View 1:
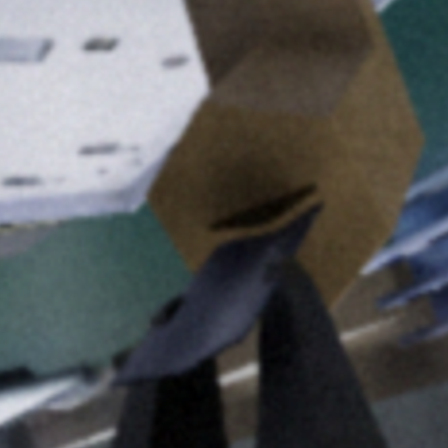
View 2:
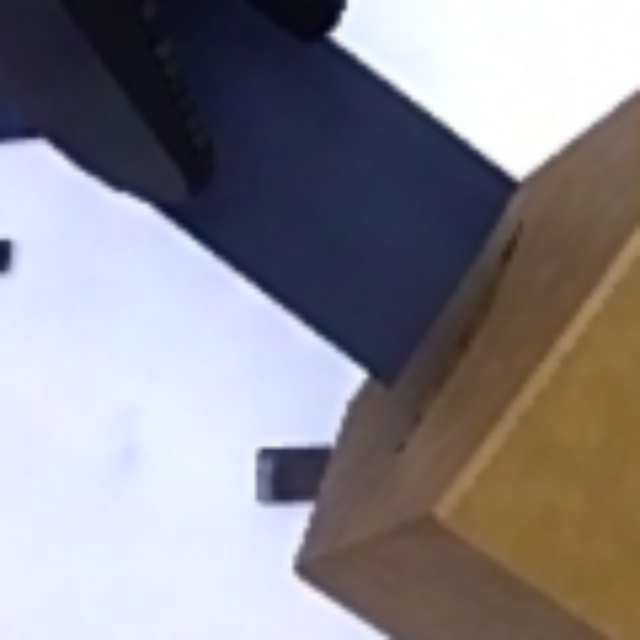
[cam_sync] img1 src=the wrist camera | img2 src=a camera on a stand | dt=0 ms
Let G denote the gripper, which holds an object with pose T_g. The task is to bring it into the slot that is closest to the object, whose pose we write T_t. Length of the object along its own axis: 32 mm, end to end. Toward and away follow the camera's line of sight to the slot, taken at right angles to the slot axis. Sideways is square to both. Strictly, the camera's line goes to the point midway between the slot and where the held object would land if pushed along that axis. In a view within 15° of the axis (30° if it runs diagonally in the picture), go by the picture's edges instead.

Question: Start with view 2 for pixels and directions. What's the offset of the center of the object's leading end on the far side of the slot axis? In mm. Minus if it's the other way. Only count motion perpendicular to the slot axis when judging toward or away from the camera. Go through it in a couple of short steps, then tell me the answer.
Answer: View 2: leading end at [464, 278], slot at [473, 325]
View 1: leading end at [272, 227], slot at [264, 214]
Let g be the gap along the axis, d the offset away from view 2's camera, and s the offset downward in view 2
s ≈ -1.7 mm
In view 2 it looks 1.9 mm out along the axis: 0.97 g + 0.25 d = 1.9
In view 1 it looks 0.8 mm out along the axis: 0.56 g - 0.75 d + 0.36 s = 0.8
Solving: g = 2.0 mm, d = -0.4 mm
=> -0.4
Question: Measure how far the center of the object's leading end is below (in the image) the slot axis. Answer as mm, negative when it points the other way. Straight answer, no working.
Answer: -1.7
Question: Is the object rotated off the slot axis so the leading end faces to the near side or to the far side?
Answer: Near side
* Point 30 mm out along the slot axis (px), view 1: [169, 365]
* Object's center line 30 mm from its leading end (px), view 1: [184, 359]
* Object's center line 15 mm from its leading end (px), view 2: [240, 106]
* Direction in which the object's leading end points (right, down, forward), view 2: [0.79, 0.61, -0.06]
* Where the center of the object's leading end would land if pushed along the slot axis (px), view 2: [494, 300]
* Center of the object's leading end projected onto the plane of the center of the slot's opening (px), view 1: [277, 219]
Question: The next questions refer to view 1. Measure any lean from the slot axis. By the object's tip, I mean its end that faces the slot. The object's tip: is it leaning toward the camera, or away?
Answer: away
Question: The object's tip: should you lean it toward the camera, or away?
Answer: toward
